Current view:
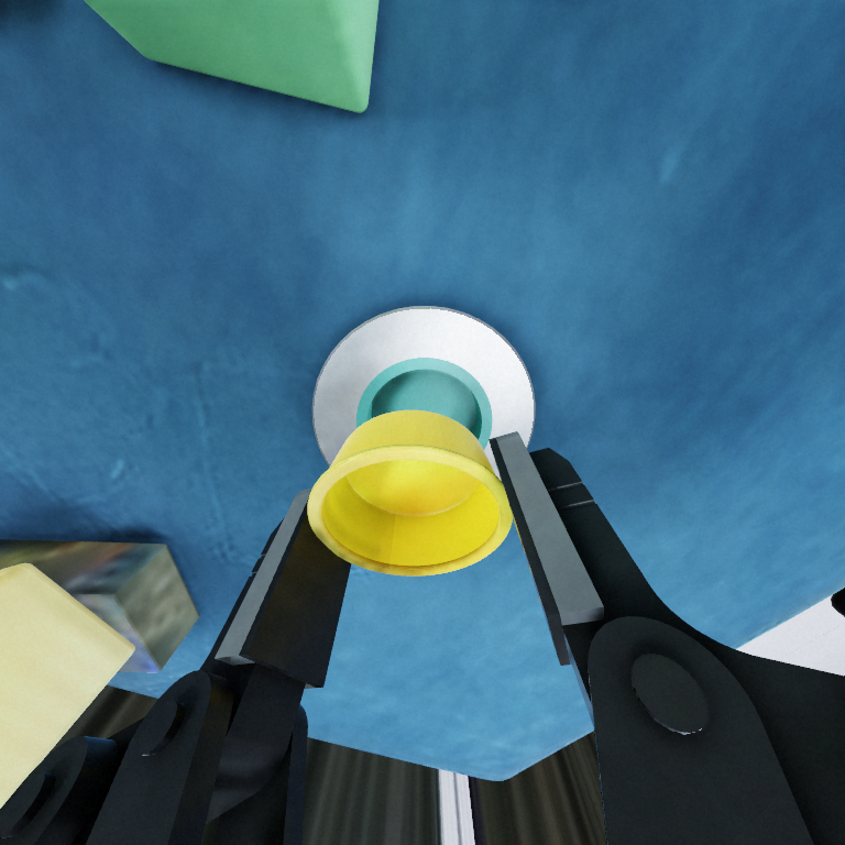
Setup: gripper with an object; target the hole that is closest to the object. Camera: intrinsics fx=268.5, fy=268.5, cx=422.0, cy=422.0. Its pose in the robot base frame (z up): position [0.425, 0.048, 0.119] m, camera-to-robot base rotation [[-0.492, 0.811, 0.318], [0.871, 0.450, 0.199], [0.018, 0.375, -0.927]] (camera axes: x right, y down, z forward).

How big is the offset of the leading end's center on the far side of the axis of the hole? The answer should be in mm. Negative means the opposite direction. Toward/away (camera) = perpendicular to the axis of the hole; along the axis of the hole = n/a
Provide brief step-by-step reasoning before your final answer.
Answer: Leading end at (413, 468), hole at (424, 426)
Gap along the axis ≈ 32.1 mm
Pushed straight in, it lands at (414, 426)
Its miss has a component of 0.8 px nearer to the camera
Scale that way ≈ 2.3 px/mm
Offset = 0.8 / 2.3 = 0.3 mm
Final answer: -0.3
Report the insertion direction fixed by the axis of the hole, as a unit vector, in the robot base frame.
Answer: [0.00, 0.00, -1.00]
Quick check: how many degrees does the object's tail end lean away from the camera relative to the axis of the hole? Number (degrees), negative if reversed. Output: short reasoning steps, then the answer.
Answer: Leading end at (413, 468)
10 mm back along its center line: (411, 496)
If it were straight, that would be at (412, 489)
The difference has a component of 7.1 px further from the camera
At about 3.22 px/mm, that's 7.1 / 3.22 = 2.2 mm
Its tail end leans asin(2.2 / 10) = 13° that way, so its leading end points nearer to the camera
Final answer: 13
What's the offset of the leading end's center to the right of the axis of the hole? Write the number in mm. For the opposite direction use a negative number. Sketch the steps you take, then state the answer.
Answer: Leading end at (413, 468), hole at (424, 426)
Gap along the axis ≈ 32.1 mm
Pushed straight in, it lands at (414, 426)
Its miss has a component of 10.1 px to the left
Scale that way ≈ 2.5 px/mm
Offset = 10.1 / 2.5 = 4.0 mm
Final answer: -4.0
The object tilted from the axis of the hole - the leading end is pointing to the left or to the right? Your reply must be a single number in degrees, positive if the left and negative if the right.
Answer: -1
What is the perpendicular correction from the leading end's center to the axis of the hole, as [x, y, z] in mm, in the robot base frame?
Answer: [-1.7, 3.7, 0.0]
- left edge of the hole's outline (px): (366, 427)
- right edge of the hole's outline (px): (481, 425)
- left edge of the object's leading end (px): (341, 469)
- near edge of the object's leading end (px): (410, 407)
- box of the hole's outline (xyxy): [366, 369, 481, 475]
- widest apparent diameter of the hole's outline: 115 px
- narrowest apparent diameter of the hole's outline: 106 px
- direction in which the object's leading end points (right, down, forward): [0.00, -0.57, 0.82]
